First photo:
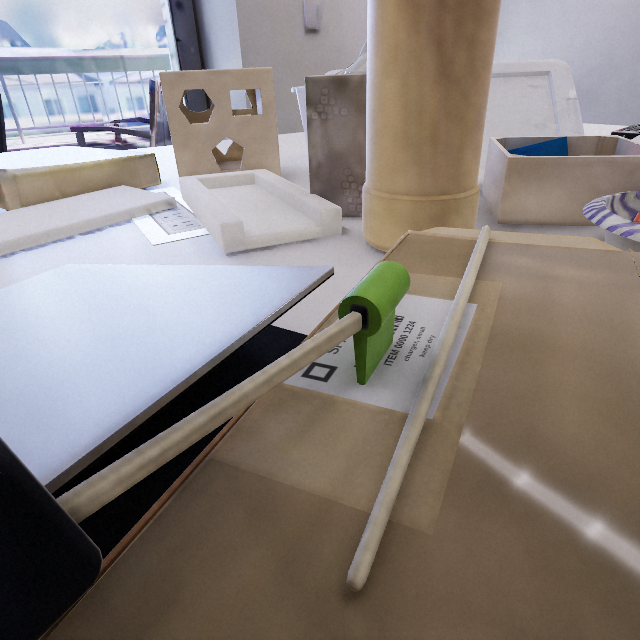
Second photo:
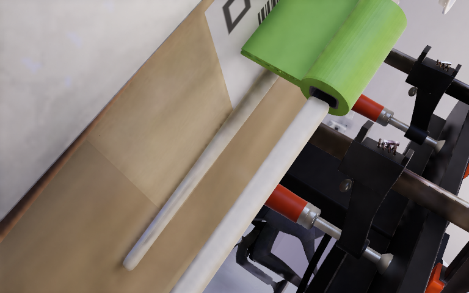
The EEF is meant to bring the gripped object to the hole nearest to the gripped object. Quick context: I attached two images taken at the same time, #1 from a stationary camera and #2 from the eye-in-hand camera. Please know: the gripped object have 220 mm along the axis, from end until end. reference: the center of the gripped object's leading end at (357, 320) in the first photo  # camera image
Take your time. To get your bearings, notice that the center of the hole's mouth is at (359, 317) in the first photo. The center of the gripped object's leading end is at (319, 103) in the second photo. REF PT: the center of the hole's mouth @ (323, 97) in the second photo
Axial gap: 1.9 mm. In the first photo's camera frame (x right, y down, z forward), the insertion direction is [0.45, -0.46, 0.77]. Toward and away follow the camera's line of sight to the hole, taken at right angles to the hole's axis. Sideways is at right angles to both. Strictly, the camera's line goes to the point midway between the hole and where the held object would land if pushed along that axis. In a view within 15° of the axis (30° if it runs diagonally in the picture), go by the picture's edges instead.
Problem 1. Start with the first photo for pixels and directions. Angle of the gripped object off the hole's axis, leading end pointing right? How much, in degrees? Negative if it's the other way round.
11
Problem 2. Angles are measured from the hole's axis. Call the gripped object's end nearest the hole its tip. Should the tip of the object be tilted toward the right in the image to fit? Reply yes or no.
no
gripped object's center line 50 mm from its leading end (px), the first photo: (221, 408)
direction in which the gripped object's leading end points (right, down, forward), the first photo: [0.62, -0.36, 0.69]
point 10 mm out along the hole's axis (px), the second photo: (301, 129)
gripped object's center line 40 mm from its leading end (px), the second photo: (227, 236)
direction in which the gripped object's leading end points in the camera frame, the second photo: [0.54, -0.70, 0.46]
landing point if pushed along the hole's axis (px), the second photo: (323, 97)
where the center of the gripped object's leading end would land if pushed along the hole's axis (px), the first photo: (359, 317)
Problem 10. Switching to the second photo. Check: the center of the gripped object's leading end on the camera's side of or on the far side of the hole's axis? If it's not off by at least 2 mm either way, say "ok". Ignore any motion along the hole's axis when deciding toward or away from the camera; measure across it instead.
ok
